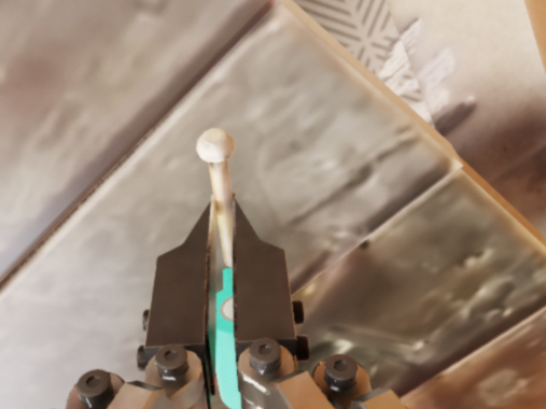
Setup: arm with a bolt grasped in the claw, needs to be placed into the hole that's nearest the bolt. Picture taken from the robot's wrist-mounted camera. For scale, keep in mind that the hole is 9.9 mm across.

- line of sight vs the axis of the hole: 45°
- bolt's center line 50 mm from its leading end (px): [216, 148]
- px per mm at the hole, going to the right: 3.1
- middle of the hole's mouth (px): [238, 308]
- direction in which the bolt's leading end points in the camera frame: [0.04, 0.66, 0.75]
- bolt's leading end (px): [232, 261]
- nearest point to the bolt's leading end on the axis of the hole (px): [231, 261]
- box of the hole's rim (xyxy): [223, 297, 253, 319]
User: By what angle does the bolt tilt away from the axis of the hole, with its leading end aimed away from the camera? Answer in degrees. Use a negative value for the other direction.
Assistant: 15
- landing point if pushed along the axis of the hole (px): [238, 308]
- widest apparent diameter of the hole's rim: 31 px
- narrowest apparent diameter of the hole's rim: 22 px
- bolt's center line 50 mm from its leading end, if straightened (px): [212, 117]
